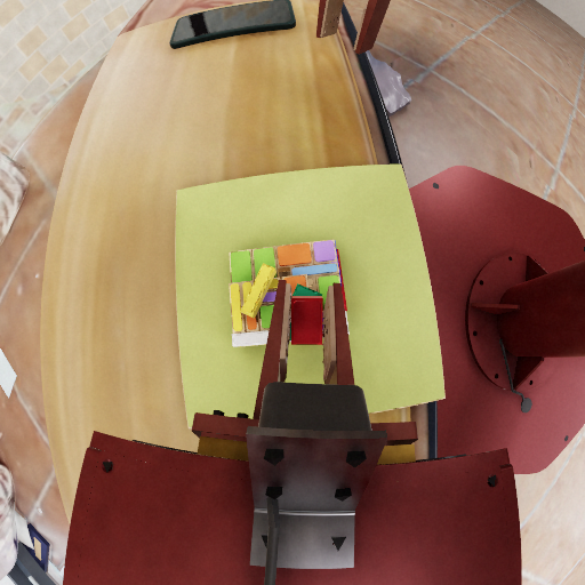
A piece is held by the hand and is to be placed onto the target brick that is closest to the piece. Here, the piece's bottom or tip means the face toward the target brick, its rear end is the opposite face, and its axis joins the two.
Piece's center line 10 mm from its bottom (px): [307, 322]
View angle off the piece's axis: 10°
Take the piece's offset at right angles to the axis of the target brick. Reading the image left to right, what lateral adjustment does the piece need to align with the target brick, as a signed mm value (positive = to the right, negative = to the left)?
-4.4 mm
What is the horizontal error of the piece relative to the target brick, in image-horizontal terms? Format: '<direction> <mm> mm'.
right 4.4 mm
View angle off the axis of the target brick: 6°
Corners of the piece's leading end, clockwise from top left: [291, 296], [321, 296], [321, 340], [292, 340]
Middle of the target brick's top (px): [298, 313]
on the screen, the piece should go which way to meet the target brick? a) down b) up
b
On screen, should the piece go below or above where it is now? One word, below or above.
above
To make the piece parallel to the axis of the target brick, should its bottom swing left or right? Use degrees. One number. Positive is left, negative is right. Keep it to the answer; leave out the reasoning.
-1
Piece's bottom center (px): [306, 318]
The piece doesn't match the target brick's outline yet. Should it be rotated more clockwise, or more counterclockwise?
It should be rotated more clockwise.
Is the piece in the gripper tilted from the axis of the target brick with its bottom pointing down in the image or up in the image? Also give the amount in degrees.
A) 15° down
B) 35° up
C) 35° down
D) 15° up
D
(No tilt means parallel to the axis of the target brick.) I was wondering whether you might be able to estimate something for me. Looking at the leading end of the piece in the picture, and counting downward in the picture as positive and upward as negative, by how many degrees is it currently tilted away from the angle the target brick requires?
-15°
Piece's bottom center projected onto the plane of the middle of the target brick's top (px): [306, 320]
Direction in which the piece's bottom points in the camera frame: [0.03, -0.09, 1.00]
